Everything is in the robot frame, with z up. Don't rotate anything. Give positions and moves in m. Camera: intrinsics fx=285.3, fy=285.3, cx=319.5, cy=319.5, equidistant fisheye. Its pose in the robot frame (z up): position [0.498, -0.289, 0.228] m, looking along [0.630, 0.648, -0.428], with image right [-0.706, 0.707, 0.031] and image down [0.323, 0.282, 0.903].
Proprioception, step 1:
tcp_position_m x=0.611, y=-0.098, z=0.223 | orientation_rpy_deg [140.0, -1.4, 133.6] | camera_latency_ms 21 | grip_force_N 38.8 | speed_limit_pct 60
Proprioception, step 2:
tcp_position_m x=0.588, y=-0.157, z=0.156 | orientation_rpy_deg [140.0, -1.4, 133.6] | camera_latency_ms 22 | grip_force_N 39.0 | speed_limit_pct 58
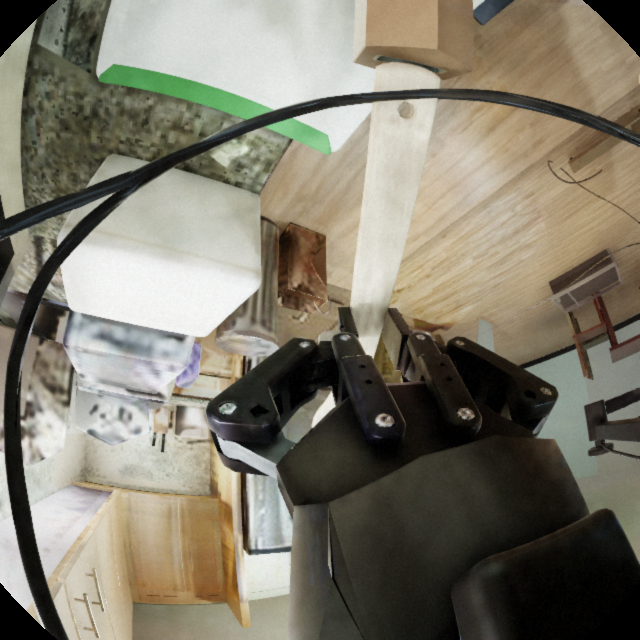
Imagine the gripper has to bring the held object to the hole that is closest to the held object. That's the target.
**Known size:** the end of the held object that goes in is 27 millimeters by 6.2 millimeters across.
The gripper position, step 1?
x=0.611, y=-0.098, z=0.223
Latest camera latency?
22 ms
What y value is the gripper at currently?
-0.157 m
